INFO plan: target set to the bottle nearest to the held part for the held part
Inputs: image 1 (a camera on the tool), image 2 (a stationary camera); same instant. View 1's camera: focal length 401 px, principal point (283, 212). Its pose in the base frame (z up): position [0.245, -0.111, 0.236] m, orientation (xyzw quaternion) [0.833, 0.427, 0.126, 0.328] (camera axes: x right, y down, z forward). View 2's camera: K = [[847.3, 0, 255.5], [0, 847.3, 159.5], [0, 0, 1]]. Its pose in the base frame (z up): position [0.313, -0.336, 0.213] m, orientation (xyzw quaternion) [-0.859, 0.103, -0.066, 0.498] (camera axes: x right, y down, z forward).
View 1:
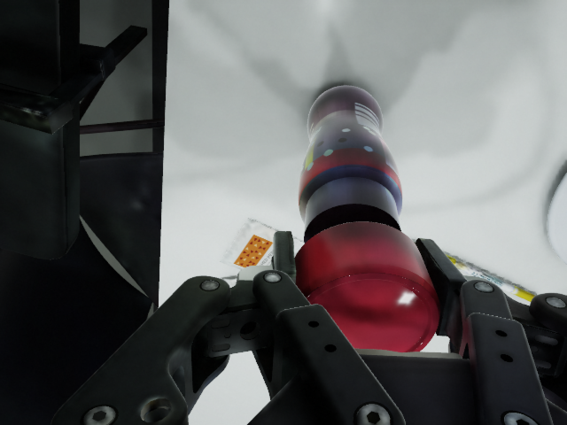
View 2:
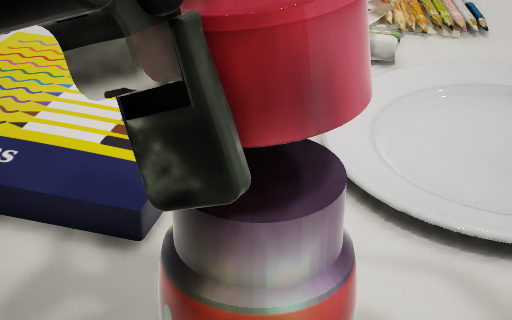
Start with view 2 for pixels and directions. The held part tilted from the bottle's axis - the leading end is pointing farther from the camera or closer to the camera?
Closer
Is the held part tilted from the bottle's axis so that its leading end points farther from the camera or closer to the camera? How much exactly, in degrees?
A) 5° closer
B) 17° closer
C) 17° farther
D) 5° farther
A
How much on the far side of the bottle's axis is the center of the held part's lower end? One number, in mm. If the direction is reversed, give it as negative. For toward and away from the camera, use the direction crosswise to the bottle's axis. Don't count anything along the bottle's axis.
0.1
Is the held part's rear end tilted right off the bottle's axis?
No
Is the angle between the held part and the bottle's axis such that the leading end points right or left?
Right
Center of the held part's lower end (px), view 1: (355, 273)
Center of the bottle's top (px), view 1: (352, 241)
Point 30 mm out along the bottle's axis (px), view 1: (357, 297)
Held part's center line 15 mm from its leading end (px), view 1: (359, 301)
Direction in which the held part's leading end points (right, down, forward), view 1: [0.04, -0.54, 0.84]
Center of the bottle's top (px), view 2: (259, 171)
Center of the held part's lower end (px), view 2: (259, 101)
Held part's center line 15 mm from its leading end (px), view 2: (252, 37)
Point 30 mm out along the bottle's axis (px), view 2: (260, 53)
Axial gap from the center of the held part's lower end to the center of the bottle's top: 18.5 mm
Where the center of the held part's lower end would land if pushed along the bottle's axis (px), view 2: (258, 171)
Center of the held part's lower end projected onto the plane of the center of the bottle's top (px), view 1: (352, 241)
